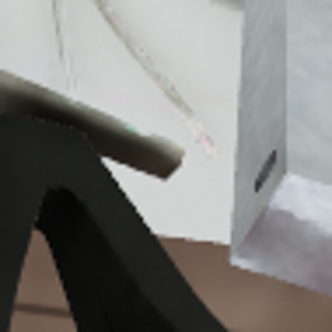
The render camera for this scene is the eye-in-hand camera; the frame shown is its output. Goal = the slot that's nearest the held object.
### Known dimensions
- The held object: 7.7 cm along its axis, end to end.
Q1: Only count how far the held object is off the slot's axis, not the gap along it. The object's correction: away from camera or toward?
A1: Away from the camera.
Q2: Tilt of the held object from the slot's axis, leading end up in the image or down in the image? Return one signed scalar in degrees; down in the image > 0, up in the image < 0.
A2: 2
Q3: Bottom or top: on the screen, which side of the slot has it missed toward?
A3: bottom
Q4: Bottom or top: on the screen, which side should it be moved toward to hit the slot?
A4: top
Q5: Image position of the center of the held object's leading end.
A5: x=180, y=165
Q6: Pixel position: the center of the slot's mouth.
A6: x=265, y=171
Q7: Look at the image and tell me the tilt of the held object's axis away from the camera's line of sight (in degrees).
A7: 75°
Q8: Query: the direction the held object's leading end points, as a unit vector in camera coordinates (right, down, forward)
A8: [0.92, 0.36, 0.17]
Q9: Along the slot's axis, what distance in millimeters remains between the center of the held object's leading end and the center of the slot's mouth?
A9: 15.0 mm
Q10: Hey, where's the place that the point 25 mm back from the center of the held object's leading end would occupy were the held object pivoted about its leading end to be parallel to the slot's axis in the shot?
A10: x=30, y=115
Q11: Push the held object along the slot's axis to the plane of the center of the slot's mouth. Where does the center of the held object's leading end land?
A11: x=268, y=195
